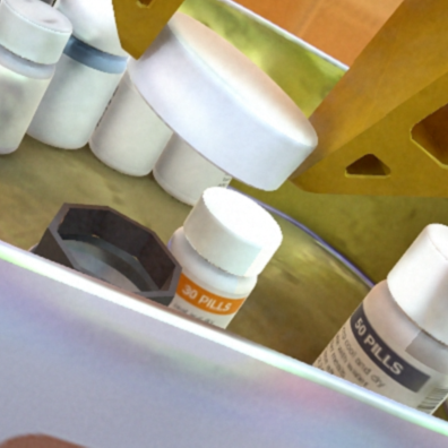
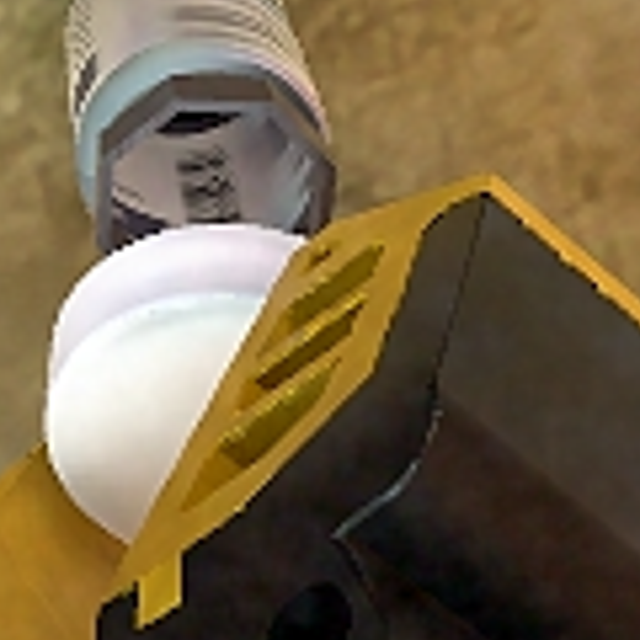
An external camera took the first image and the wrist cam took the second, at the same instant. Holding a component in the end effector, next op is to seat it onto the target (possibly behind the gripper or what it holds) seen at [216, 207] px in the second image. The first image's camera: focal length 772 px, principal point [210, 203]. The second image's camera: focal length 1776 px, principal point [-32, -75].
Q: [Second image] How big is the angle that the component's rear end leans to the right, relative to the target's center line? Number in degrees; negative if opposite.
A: -7
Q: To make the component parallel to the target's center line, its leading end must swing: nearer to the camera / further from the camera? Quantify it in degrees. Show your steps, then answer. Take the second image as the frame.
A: Leading end at [226, 361]
10 mm back along its center line: [229, 437]
If it were straight, that would be at [239, 424]
The difference has a component of 12.5 px further from the camera
At about 9.5 px/mm, that's 12.5 / 9.5 = 1.3 mm
Its rear end leans asin(1.3 / 10) = 7° that way, so its leading end points nearer to the camera
Answer: further, 7°
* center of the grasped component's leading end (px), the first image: [204, 123]
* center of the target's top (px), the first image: [118, 248]
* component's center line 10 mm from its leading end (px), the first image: [242, 78]
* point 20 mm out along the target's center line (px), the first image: [168, 162]
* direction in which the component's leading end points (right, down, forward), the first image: [-0.64, 0.70, 0.32]
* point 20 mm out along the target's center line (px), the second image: [238, 304]
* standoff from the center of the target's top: 29.9 mm
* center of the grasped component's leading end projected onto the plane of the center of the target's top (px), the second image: [195, 208]
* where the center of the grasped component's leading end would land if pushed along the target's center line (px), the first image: [124, 256]
